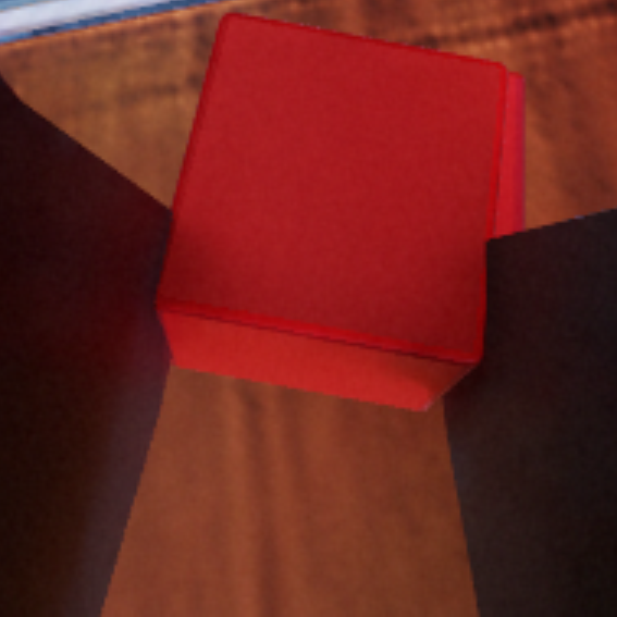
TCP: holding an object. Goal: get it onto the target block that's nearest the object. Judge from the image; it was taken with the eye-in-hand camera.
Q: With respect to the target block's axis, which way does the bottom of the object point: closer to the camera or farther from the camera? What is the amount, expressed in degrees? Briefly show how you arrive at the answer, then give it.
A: Bottom at (320, 257)
20 mm back along its center line: (334, 203)
If it were straight, that would be at (300, 193)
The difference has a component of 14.8 px closer to the camera
At about 9.41 px/mm, that's 14.8 / 9.41 = 1.6 mm
Its rear end leans asin(1.6 / 20) = 5° that way, so its bottom points farther from the camera
So: farther, 5 degrees
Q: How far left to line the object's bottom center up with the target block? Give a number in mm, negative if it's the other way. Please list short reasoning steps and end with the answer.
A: Bottom at (320, 257), target block at (418, 159)
Gap along the axis ≈ 14.1 mm
Pushed straight on, it lands at (331, 293)
Its miss has a component of 105.7 px left
Scale that way ≈ 7.53 px/mm
Offset = 105.7 / 7.53 = 14.0 mm
So: -14.0
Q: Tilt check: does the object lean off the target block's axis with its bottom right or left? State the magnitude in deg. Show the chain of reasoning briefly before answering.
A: Bottom at (320, 257)
20 mm back along its center line: (334, 203)
If it were straight, that would be at (300, 193)
The difference has a component of 31.9 px right
At about 9.99 px/mm, that's 31.9 / 9.99 = 3.2 mm
Its rear end leans asin(3.2 / 20) = 9° that way, so its bottom points left
So: left, 9 degrees
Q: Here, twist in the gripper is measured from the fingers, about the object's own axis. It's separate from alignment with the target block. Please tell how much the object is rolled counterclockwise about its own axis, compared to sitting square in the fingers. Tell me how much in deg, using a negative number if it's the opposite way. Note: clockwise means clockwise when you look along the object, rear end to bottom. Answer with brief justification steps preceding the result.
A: Across its bottom, its midline runs from (196, 234) to (444, 280)
Square in the fingers, that would run from (194, 246) to (445, 268)
So it's rolled about 5° clockwise
So: -5
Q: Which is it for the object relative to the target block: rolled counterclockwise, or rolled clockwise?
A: clockwise
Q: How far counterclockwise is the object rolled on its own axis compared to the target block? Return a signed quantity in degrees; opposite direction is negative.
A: -4
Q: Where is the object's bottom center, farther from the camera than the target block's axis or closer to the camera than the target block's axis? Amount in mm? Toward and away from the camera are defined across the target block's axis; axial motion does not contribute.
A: closer, 16.3 mm
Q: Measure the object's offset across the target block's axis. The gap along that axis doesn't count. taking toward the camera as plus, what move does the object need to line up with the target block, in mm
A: -16.3 mm
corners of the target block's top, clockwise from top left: (323, 60), (525, 69), (525, 272), (300, 258)
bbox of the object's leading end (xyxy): [164, 118, 457, 414]
